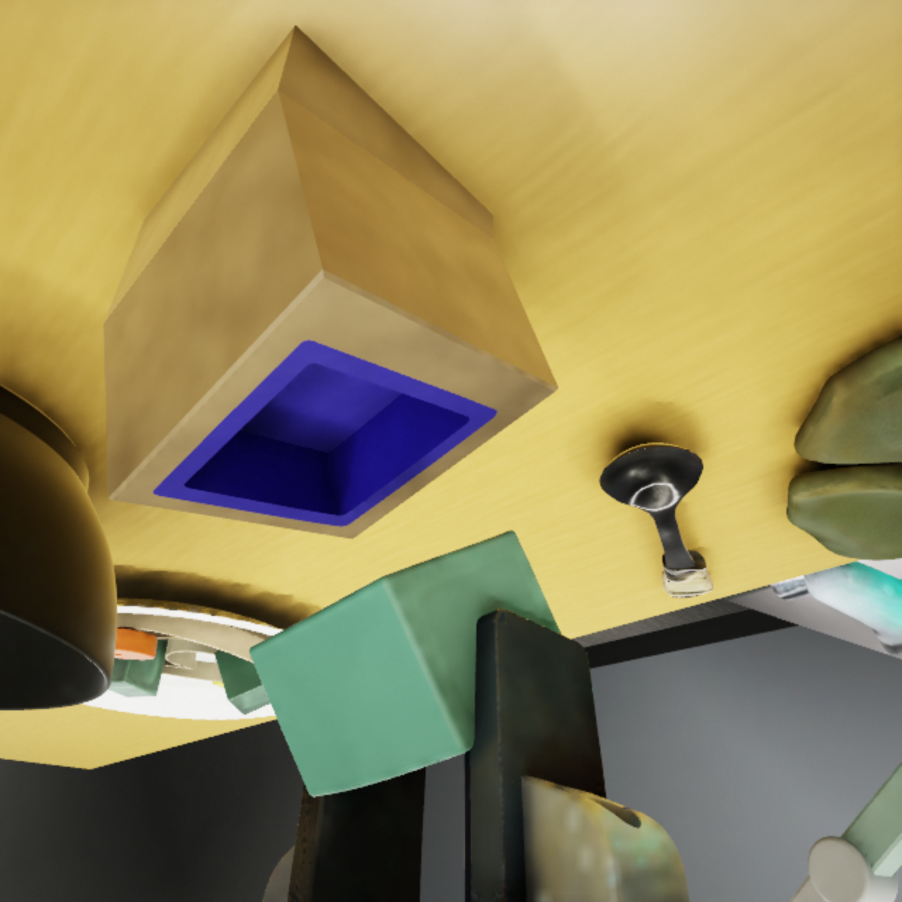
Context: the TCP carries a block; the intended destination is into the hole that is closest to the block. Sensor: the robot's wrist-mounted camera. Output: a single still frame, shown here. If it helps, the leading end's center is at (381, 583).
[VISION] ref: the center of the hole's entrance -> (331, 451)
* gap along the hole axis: 24 mm
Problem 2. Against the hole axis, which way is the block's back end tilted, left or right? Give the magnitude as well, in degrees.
11 deg right
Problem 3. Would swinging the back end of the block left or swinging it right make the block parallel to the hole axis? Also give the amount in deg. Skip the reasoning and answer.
11 deg left
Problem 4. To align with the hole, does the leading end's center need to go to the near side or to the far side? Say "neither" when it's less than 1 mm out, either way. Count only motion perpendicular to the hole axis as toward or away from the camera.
near side
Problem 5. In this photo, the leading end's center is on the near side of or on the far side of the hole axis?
far side
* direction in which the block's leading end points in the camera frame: [-0.43, -0.89, 0.17]
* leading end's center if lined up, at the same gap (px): (358, 575)
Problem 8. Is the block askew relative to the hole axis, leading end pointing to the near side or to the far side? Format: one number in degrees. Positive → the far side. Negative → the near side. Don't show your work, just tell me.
-19
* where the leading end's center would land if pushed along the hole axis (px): (353, 465)
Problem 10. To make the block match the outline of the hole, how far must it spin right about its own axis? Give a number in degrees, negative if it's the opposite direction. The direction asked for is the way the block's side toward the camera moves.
+3
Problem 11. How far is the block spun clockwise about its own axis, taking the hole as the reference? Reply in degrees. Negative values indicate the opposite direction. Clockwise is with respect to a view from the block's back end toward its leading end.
-3
